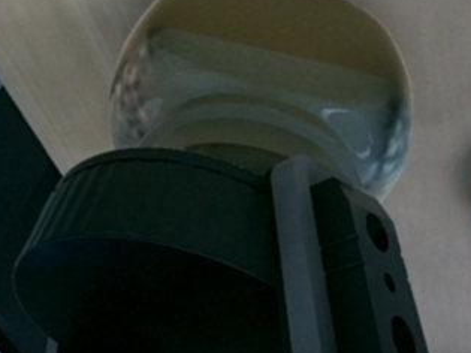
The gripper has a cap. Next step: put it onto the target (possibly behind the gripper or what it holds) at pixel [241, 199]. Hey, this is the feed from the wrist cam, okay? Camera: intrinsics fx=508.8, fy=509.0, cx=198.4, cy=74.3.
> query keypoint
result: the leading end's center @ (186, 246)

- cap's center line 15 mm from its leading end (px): (169, 310)
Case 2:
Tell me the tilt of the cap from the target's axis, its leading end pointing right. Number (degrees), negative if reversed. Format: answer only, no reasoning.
1
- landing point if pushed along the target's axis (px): (204, 175)
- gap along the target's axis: 22.3 mm
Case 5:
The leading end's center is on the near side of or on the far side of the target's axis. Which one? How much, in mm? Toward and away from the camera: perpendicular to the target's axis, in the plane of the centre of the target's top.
near side, 5.9 mm
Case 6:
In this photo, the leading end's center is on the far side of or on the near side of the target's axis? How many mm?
near side, 5.9 mm
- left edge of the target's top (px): (128, 174)
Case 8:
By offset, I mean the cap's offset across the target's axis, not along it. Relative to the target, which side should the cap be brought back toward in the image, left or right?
Right
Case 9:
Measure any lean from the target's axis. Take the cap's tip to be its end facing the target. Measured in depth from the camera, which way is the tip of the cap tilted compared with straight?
Toward the camera
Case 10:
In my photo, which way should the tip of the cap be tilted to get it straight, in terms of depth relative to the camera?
Away from the camera
